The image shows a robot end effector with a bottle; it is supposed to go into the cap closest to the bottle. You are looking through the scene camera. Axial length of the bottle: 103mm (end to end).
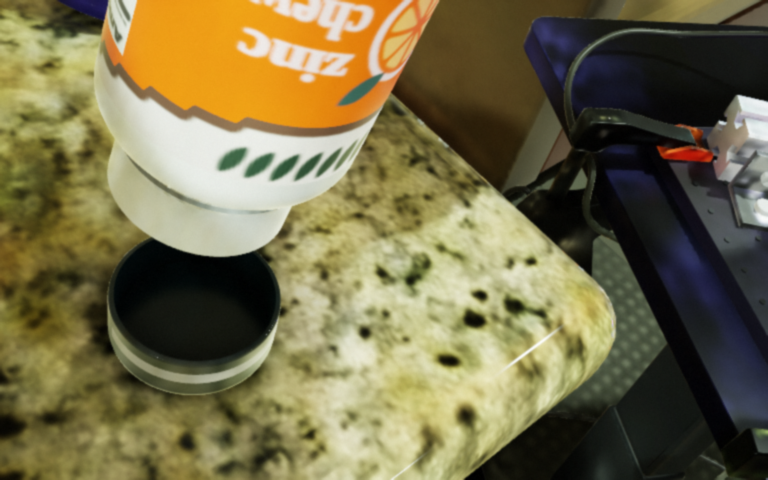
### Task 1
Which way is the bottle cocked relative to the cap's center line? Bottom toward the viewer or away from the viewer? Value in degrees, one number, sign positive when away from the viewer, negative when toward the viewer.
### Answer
-3

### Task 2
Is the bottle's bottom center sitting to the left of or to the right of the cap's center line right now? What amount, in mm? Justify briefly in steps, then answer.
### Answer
Bottom at [200, 186], cap at [196, 292]
Gap along the axis ≈ 36.6 mm
Pushed straight in, it lands at [189, 292]
Its miss has a component of 7.1 px to the left
Scale that way ≈ 4.37 px/mm
Offset = 7.1 / 4.37 = 1.6 mm
Answer: left, 1.6 mm

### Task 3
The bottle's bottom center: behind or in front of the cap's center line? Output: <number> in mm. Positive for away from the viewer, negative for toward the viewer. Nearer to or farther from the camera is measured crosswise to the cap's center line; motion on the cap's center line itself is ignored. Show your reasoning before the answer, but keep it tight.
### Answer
Bottom at [200, 186], cap at [196, 292]
Gap along the axis ≈ 36.6 mm
Pushed straight in, it lands at [189, 292]
Its miss has a component of 0.6 px toward the viewer
Scale that way ≈ 3.47 px/mm
Offset = 0.6 / 3.47 = 0.2 mm
Answer: -0.2

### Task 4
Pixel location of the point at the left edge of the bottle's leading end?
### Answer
[108, 163]

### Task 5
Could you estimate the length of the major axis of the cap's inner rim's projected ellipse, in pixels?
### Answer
162 px

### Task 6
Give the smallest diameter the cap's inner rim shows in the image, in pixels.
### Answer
128 px

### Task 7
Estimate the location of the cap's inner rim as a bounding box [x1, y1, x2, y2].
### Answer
[113, 231, 275, 360]

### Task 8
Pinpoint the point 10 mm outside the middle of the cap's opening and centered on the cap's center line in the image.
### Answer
[199, 266]

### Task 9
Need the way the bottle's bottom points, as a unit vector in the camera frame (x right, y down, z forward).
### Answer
[-0.39, 0.64, 0.66]

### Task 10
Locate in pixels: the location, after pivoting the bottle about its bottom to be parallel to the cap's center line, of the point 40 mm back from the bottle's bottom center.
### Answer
[216, 27]
